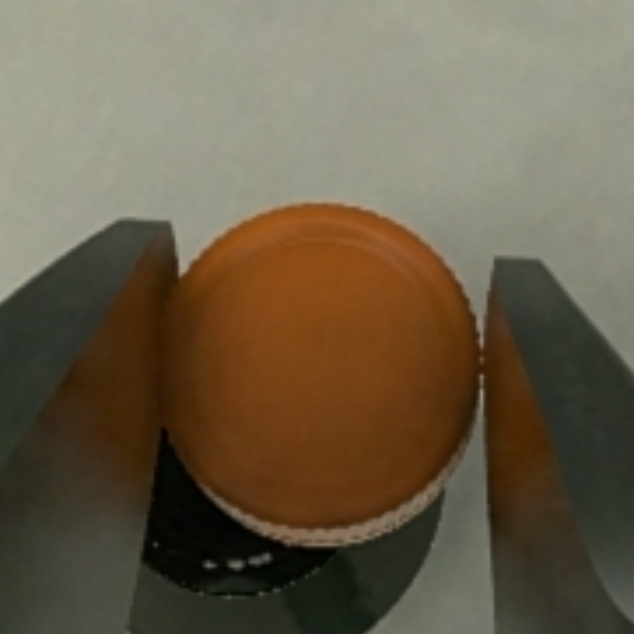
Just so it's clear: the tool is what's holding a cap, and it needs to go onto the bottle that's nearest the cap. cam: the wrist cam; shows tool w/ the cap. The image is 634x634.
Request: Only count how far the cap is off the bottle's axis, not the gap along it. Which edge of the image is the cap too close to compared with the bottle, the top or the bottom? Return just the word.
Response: top
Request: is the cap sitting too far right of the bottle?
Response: yes
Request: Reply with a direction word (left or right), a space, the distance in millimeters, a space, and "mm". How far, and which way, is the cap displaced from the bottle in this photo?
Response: right 10 mm
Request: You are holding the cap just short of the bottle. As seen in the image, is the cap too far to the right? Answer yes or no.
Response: Yes
